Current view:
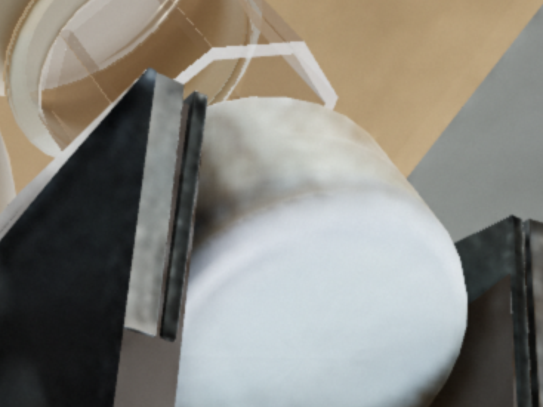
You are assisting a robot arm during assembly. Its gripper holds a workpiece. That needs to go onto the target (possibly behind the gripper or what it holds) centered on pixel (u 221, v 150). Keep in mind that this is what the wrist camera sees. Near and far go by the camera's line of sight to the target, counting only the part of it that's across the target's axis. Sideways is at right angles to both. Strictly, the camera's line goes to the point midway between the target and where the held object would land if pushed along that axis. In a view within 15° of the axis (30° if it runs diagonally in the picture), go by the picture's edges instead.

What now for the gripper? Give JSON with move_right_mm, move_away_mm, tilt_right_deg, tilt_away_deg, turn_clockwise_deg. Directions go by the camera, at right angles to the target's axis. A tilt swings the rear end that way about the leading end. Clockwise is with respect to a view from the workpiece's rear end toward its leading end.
{"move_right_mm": 4.0, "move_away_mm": -3.5, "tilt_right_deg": 4, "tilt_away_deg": 21, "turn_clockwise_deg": 0}
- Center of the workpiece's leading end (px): x=243, y=246
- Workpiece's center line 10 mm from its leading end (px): x=275, y=304
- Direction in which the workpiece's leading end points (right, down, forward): [-0.27, -0.47, 0.84]
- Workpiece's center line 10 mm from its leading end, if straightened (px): x=298, y=319
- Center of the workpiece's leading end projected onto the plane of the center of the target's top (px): x=202, y=192
